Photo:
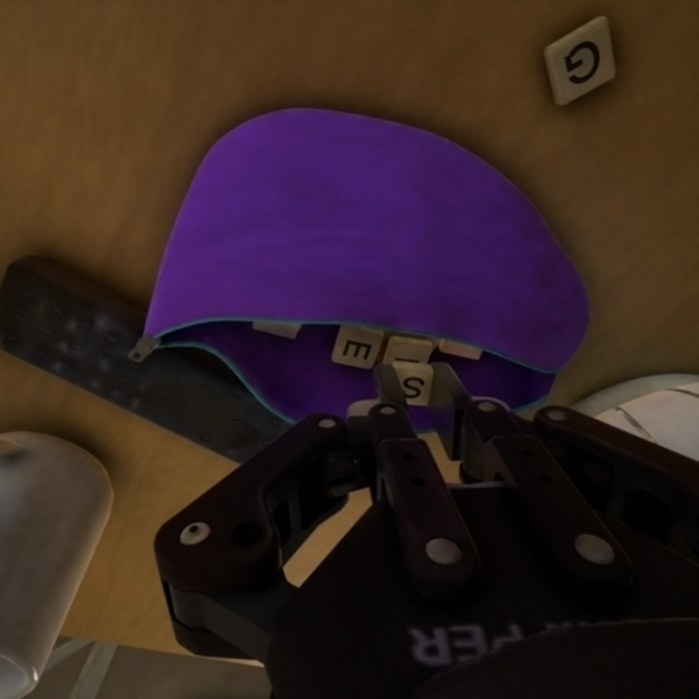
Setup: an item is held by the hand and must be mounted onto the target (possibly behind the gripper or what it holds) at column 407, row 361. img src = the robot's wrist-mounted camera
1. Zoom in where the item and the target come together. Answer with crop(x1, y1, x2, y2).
crop(350, 280, 480, 410)
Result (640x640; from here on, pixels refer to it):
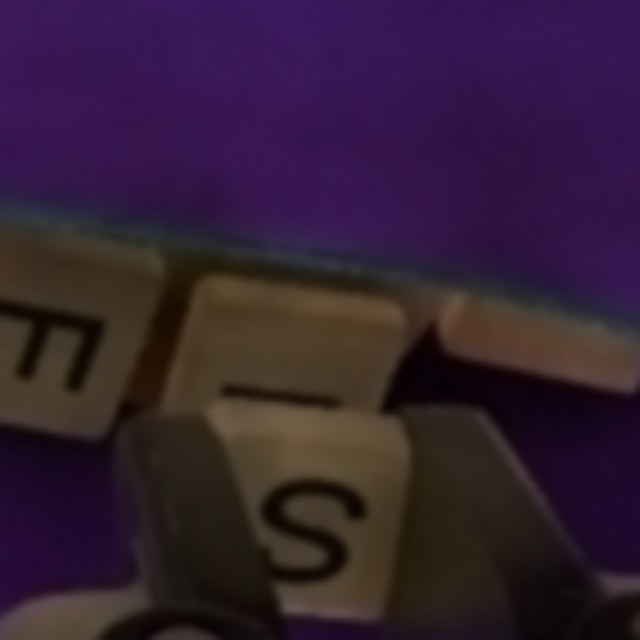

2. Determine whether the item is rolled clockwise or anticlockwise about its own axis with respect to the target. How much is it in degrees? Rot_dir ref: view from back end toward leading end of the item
Anticlockwise, 0.2°

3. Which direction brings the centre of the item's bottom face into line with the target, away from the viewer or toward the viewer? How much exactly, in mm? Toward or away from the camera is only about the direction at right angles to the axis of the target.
Away, 5.5 mm

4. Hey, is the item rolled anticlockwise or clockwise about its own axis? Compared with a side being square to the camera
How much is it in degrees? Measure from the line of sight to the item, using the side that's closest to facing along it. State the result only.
Clockwise, 24.8°

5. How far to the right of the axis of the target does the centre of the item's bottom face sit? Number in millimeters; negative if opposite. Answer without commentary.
-0.5
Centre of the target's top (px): (281, 399)
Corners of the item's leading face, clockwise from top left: (213, 391), (445, 418), (374, 585), (157, 562)
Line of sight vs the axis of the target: 38.4°
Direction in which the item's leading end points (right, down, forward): [-0.04, -0.63, 0.78]
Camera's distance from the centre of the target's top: 19.3 cm
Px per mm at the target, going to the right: 11.3
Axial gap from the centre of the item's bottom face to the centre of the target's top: 19.1 mm
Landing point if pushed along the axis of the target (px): (263, 353)
